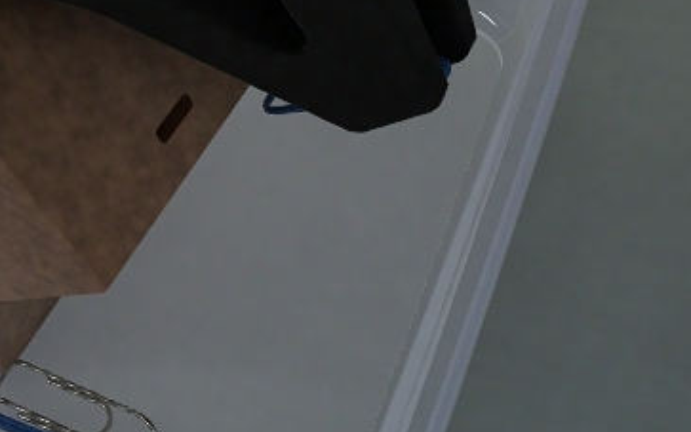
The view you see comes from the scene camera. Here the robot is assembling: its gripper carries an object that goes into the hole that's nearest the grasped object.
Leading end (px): (267, 96)
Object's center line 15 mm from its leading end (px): (358, 83)
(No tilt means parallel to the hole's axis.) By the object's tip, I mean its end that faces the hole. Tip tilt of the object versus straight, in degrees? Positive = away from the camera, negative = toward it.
+4.4°
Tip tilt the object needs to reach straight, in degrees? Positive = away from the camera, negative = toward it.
-4.4°
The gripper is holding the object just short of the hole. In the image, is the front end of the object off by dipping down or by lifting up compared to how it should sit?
up
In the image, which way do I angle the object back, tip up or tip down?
Tip down
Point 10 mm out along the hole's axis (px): (227, 106)
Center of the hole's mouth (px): (174, 118)
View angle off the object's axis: 45.9°
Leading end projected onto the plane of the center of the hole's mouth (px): (177, 117)
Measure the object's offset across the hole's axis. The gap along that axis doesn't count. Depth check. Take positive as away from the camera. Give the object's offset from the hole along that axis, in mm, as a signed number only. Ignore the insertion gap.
+1
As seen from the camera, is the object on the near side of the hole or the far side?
far
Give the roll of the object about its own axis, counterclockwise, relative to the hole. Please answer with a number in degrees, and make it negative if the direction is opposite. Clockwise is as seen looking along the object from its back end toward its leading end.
0.4
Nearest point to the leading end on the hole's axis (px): (264, 97)
